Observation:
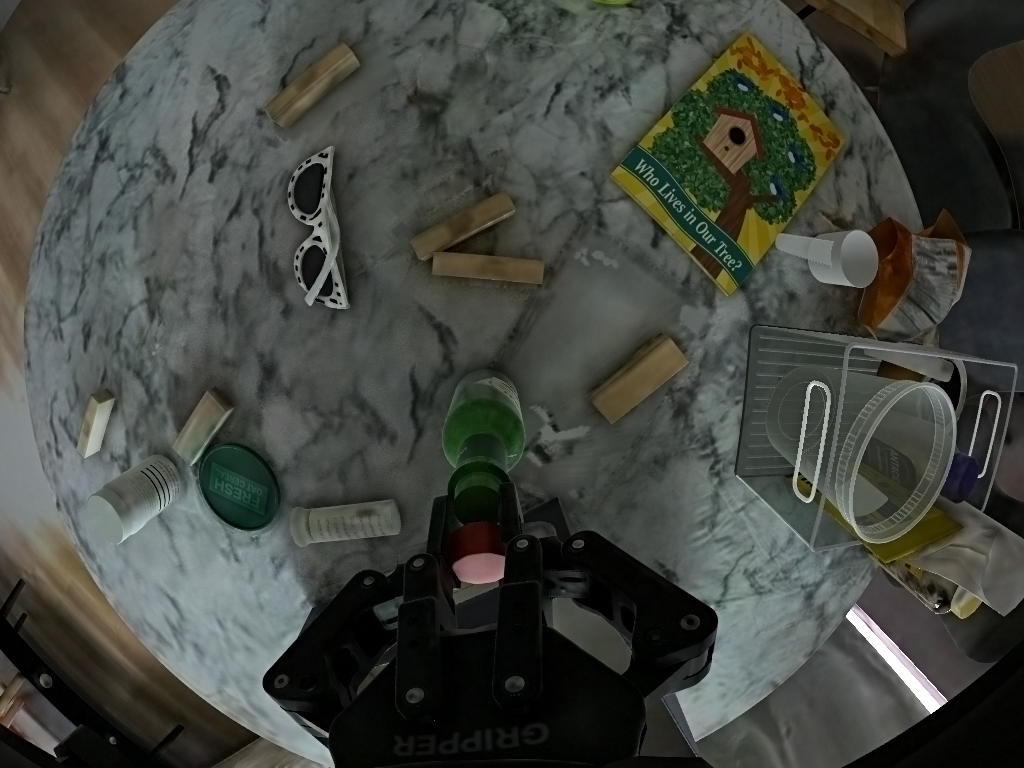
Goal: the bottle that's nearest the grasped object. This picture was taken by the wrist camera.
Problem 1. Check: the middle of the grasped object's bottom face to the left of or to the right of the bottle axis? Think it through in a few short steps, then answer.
Leading end at [479, 538], bottle at [478, 508]
Gap along the axis ≈ 6.6 mm
Pushed straight on, it lands at [480, 530]
Its miss has a component of 2.7 px right
Scale that way ≈ 2.48 px/mm
Offset = 2.7 / 2.48 = 1.1 mm
So: right
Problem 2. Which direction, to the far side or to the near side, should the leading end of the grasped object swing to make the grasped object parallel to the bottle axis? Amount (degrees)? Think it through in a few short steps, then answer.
If it were straight, the grasped object would be seen about 32° from end-on
It's seen about 55° from end-on
Its back end leans 55 - 32 = 23° to the far side, so its leading end points to the near side
So: far side, 23°
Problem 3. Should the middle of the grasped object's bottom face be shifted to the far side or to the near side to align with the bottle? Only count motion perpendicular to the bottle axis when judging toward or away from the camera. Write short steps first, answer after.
Leading end at [479, 538], bottle at [478, 508]
Gap along the axis ≈ 6.6 mm
Pushed straight on, it lands at [480, 530]
Its miss has a component of 21.8 px to the far side
Scale that way ≈ 2.13 px/mm
Offset = 21.8 / 2.13 = 10.2 mm
So: near side
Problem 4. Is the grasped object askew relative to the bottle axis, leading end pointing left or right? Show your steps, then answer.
Leading end at [479, 538]
10 mm back along its center line: [481, 559]
If it were straight, that would be at [478, 552]
The difference has a component of 3.1 px right
At about 2.64 px/mm, that's 3.1 / 2.64 = 1.2 mm
Its back end leans asin(1.2 / 10) = 7° that way, so its leading end points left
So: left
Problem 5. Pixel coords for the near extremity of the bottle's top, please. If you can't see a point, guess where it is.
[480, 485]
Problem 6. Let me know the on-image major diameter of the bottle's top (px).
51 px
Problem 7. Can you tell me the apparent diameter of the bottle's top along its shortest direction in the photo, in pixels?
44 px
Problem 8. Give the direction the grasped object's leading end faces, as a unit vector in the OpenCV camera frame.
[-0.12, -0.59, 0.80]
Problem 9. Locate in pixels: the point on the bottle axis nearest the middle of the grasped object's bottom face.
[478, 516]
